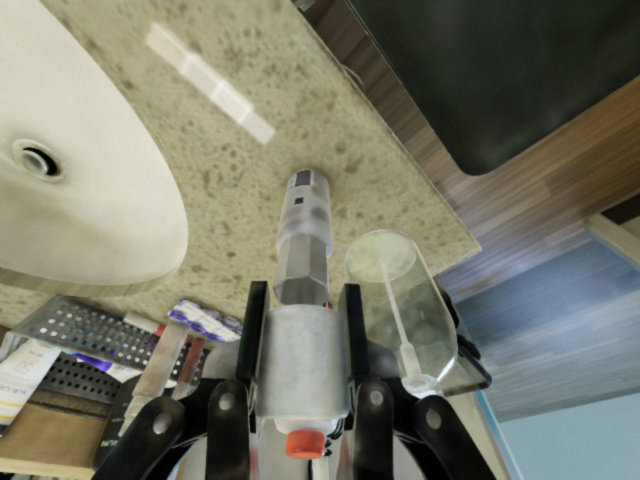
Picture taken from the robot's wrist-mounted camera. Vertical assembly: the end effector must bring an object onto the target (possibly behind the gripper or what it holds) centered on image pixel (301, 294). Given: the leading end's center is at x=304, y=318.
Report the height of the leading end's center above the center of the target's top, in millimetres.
18 mm
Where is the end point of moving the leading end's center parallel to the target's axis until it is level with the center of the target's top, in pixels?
x=305, y=286
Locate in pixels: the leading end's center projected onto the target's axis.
x=299, y=325
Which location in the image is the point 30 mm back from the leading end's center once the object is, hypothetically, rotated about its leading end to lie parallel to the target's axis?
x=300, y=391
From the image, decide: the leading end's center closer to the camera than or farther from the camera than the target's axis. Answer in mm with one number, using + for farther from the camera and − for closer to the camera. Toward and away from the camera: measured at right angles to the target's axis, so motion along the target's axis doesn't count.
-6
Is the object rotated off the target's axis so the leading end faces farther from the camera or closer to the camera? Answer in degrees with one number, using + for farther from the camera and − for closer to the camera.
-13
